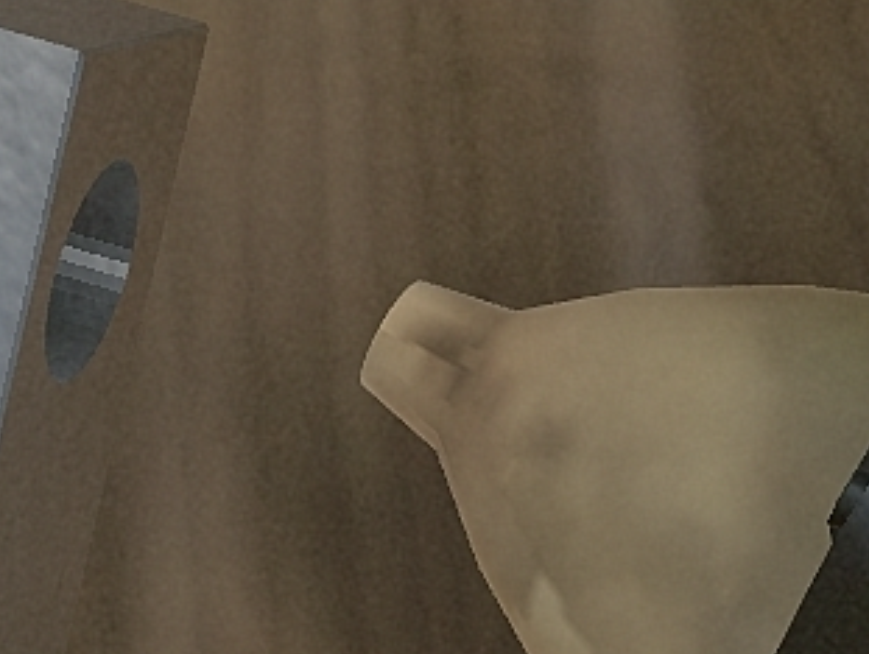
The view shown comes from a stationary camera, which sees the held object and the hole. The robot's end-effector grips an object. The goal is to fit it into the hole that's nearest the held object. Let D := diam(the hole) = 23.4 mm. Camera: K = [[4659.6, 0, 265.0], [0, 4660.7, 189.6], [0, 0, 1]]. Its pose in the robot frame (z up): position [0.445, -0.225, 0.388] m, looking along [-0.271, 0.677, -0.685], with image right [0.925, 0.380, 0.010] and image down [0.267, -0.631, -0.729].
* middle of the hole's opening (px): [92, 271]
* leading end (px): [385, 328]
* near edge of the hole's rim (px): [58, 261]
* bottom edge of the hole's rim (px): [59, 382]
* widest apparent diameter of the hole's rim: 232 px
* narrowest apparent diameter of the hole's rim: 70 px
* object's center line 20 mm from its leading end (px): [555, 426]
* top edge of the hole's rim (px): [125, 159]
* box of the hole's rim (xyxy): [44, 159, 139, 382]
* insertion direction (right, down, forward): [-0.92, -0.27, 0.27]
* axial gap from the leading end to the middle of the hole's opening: 30.2 mm
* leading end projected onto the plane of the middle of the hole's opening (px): [107, 246]
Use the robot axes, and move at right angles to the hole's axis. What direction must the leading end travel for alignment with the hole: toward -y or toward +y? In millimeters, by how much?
3.8 mm -y
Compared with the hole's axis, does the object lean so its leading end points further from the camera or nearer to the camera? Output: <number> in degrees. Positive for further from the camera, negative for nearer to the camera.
1
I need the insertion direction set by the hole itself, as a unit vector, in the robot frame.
[-1.00, 0.00, 0.00]
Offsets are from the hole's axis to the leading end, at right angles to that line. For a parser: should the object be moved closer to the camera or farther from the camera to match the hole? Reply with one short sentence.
It should be moved closer to the camera.
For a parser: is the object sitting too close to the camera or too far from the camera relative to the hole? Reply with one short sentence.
It is too far from the camera.
